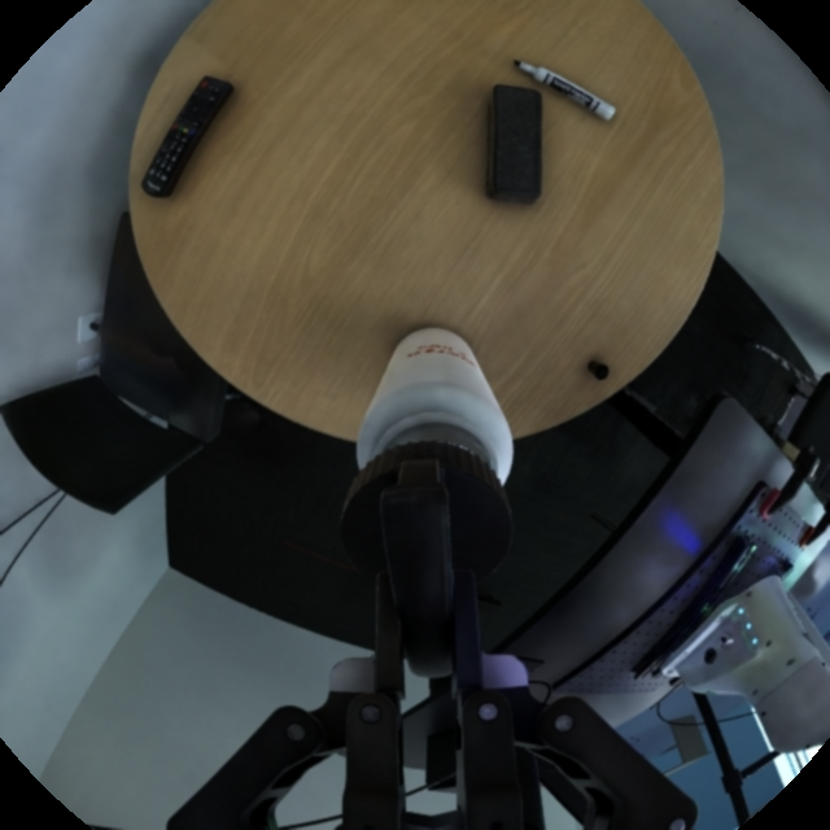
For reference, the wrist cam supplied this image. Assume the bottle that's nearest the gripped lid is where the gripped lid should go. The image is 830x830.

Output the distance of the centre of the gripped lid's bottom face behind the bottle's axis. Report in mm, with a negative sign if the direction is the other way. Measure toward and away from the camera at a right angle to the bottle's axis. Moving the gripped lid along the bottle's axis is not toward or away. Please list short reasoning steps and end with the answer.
Leading end at (427, 510), bottle at (435, 492)
Gap along the axis ≈ 19.6 mm
Pushed straight on, it lands at (427, 486)
Its miss has a component of 6.2 px toward the viewer
Scale that way ≈ 1.71 px/mm
Offset = 6.2 / 1.71 = 3.6 mm
=> -3.6
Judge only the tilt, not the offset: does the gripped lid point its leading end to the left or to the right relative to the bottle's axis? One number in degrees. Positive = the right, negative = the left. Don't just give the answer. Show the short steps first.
Leading end at (427, 510)
50 mm back along its center line: (427, 599)
If it were straight, that would be at (425, 600)
The difference has a component of 2.2 px to the right
At about 3.08 px/mm, that's 2.2 / 3.08 = 0.7 mm
Its tail end leans asin(0.7 / 50) = 1° that way, so its leading end points to the left
=> -1
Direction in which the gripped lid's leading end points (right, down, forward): [0.03, -0.36, 0.93]
